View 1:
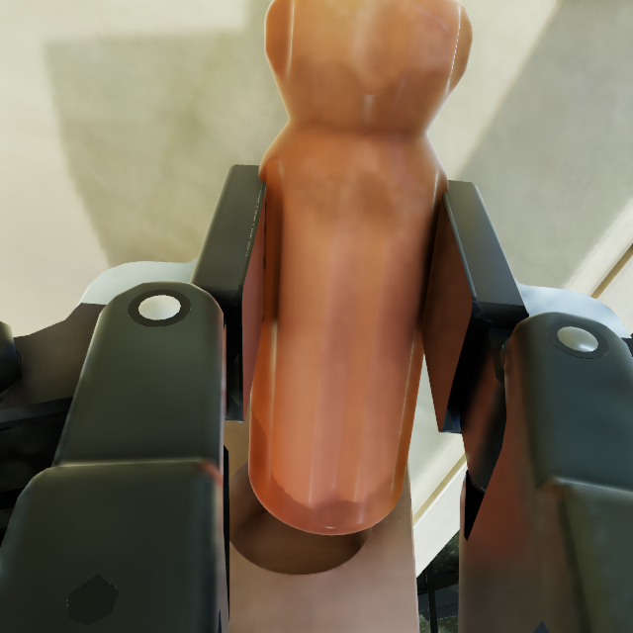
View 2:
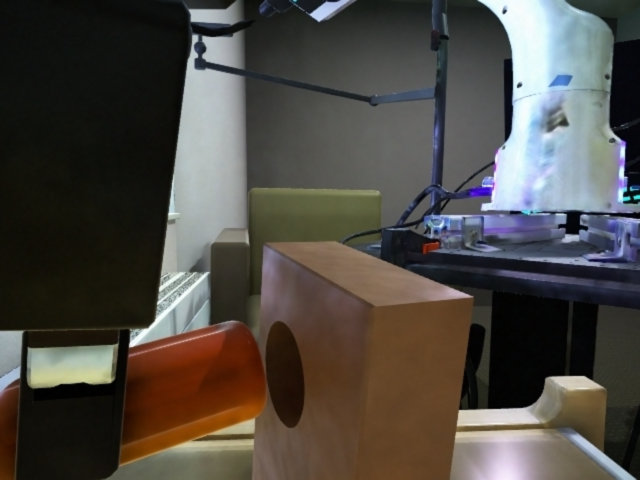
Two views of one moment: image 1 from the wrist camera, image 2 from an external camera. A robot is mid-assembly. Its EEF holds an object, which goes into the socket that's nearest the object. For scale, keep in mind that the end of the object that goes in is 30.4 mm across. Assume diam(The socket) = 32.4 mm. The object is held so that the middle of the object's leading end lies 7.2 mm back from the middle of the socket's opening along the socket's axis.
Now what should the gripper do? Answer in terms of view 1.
Swing the object's rear end 10° closer to the camera, pivoting on its leading end. Move the object 0.0053 m left and 0.0019 m farther from the camera. Then guide it straight in.
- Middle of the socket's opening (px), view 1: (297, 504)
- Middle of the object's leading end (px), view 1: (324, 489)
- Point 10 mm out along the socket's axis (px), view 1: (298, 471)
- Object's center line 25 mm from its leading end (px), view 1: (335, 381)
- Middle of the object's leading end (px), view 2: (255, 363)
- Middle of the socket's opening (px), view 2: (283, 373)
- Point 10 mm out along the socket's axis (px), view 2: (252, 377)
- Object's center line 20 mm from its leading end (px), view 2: (191, 383)
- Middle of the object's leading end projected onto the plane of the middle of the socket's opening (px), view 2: (277, 360)
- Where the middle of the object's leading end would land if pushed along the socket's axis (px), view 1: (322, 513)
